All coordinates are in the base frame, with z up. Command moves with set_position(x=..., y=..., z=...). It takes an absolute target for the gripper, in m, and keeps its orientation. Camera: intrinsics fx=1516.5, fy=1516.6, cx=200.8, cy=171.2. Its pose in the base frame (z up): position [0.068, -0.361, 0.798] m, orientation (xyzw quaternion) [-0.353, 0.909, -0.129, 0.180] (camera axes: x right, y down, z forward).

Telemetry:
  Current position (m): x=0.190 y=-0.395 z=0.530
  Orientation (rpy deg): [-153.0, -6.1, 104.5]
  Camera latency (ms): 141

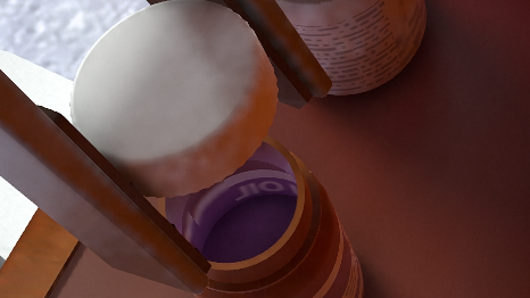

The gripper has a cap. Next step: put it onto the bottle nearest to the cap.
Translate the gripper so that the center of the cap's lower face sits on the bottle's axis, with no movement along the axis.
set_position(x=0.188, y=-0.393, z=0.530)

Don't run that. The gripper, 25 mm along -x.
set_position(x=0.165, y=-0.395, z=0.530)
